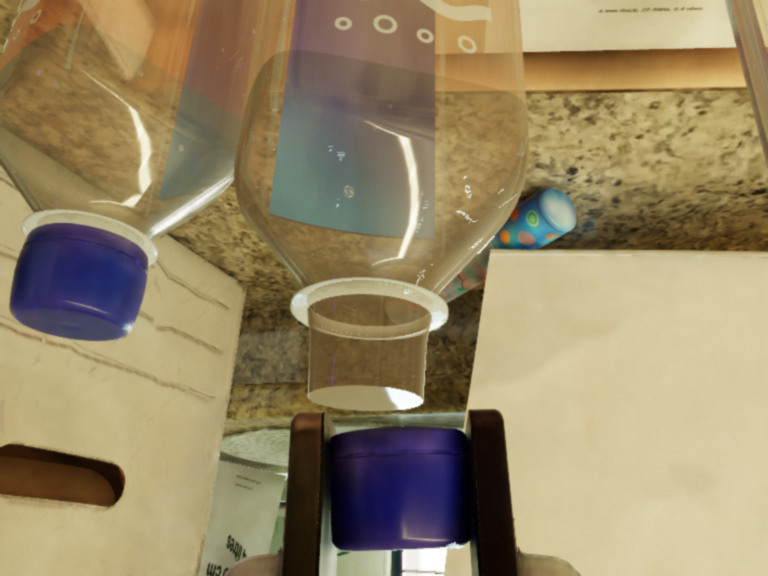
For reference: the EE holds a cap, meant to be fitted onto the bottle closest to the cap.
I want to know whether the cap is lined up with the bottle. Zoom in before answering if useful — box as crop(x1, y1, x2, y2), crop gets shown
crop(260, 326, 510, 576)
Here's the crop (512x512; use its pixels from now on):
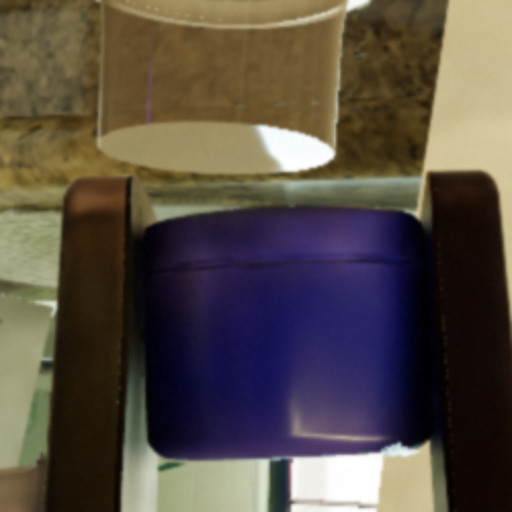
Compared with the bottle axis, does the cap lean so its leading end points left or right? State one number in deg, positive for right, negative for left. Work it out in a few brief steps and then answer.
Leading end at (281, 226)
20 mm back along its center line: (290, 433)
If it were straight, that would be at (275, 433)
The difference has a component of 14.8 px right
At about 10.2 px/mm, that's 14.8 / 10.2 = 1.5 mm
Its rear end leans asin(1.5 / 20) = 4° that way, so its leading end points left
=> -4
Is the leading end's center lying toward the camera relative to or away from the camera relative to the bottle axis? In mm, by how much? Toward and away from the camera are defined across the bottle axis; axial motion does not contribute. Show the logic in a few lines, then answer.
Leading end at (281, 226), bottle at (215, 151)
Gap along the axis ≈ 5.1 mm
Pushed straight on, it lands at (282, 177)
Its miss has a component of 23.7 px away from the camera
Scale that way ≈ 2.09 px/mm
Offset = 23.7 / 2.09 = 11.3 mm
=> 11.3 mm away
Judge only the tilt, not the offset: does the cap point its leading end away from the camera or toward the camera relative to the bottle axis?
toward
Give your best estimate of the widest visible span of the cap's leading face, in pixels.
283
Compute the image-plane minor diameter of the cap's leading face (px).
39
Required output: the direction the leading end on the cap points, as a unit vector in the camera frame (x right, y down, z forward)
[-0.04, -0.93, 0.36]
